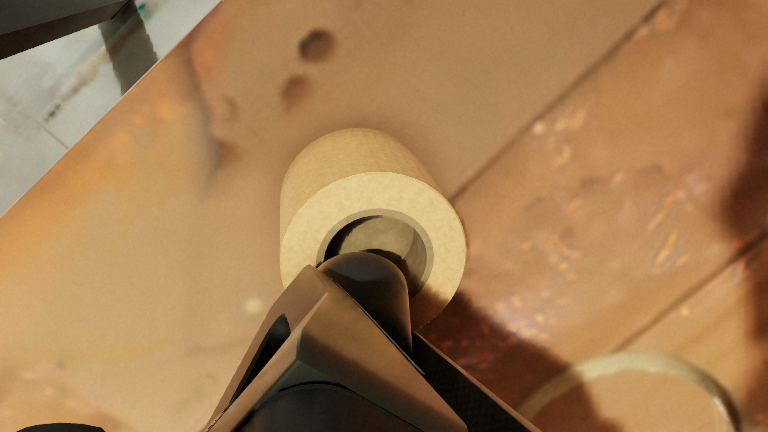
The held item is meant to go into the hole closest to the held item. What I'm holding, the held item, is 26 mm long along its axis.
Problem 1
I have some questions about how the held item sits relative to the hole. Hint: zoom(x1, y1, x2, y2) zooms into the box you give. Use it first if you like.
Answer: zoom(270, 170, 520, 420)
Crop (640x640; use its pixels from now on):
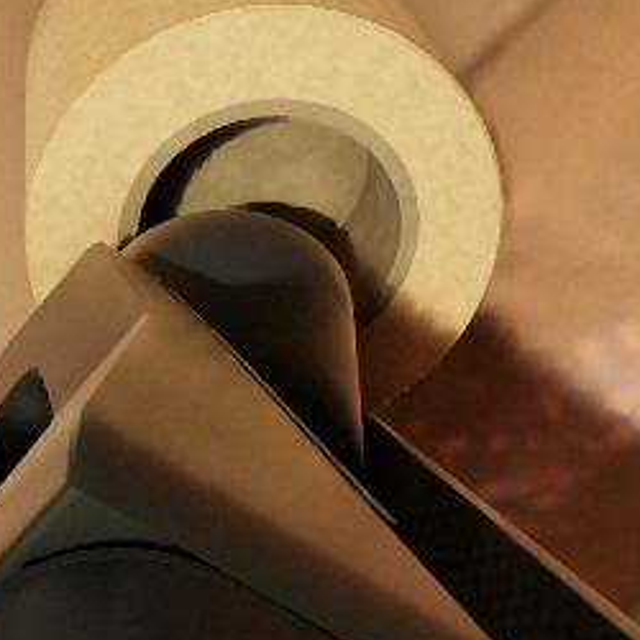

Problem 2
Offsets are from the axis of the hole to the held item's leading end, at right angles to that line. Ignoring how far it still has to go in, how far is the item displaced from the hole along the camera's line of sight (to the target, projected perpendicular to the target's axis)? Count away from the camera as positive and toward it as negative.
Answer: +4.4 mm

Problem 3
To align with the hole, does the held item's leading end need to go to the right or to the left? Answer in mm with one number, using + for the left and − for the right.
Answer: -5.7

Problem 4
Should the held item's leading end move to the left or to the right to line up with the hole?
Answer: right

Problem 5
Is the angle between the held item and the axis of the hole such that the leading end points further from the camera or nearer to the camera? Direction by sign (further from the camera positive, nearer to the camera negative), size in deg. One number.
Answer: -5

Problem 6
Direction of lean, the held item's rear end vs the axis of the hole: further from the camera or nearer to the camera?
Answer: further
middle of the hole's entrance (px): [270, 237]
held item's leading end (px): [222, 310]
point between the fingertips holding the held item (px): [195, 389]
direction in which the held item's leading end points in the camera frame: [-0.05, -0.47, 0.88]
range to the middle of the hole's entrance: 14.6 cm
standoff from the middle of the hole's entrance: 2.7 mm
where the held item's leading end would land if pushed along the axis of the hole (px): [219, 296]
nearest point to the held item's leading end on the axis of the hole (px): [274, 250]
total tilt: 8°
